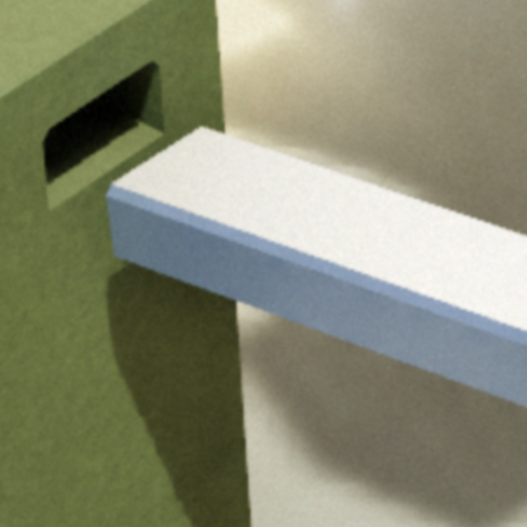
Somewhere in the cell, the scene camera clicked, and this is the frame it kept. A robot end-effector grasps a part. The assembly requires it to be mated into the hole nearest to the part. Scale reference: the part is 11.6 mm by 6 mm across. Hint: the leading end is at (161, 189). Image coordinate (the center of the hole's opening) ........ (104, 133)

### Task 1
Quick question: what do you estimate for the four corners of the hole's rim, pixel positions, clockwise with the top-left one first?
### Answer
(41, 133), (158, 56), (164, 133), (49, 211)
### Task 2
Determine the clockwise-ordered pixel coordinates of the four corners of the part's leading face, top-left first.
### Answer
(105, 187), (207, 122), (216, 190), (114, 256)
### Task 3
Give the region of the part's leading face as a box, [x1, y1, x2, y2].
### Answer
[105, 122, 216, 256]
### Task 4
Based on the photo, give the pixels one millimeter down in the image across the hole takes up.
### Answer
13.1
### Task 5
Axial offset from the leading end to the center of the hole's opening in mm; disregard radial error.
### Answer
6 mm
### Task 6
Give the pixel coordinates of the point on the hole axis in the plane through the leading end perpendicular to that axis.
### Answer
(157, 160)
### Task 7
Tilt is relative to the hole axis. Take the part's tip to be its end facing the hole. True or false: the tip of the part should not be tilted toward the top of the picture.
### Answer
False
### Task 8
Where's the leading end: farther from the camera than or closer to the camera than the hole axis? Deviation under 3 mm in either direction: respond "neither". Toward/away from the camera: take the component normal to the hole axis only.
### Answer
neither
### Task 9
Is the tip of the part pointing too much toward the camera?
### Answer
No
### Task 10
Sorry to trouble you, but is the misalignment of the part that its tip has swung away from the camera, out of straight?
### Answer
Yes
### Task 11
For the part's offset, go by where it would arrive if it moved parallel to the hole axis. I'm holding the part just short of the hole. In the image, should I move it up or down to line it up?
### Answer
up
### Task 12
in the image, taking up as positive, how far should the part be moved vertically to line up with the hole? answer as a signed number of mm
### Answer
+2 mm
